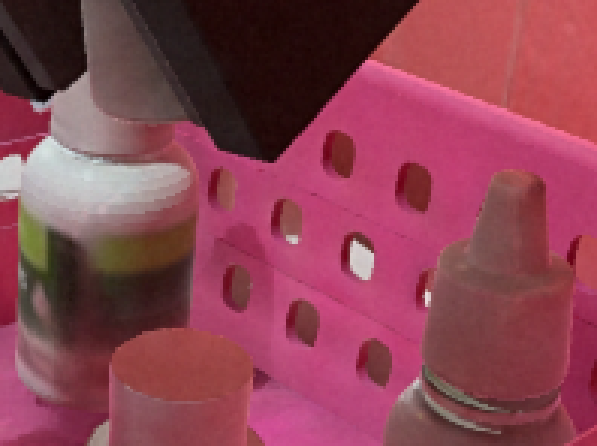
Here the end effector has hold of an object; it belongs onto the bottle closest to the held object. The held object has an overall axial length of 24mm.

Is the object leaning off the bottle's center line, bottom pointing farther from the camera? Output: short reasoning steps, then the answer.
If it were straight, the object would be seen about 71° from end-on
It's seen about 69° from end-on
Its rear end leans 71 - 69 = 2° closer to the camera, so its bottom points farther from the camera
=> Yes
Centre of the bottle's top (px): [182, 362]
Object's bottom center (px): [198, 82]
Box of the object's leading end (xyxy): [94, 42, 302, 127]
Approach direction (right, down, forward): [-0.09, 0.94, 0.34]
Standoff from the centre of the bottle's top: 29.7 mm
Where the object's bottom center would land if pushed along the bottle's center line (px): [181, 360]
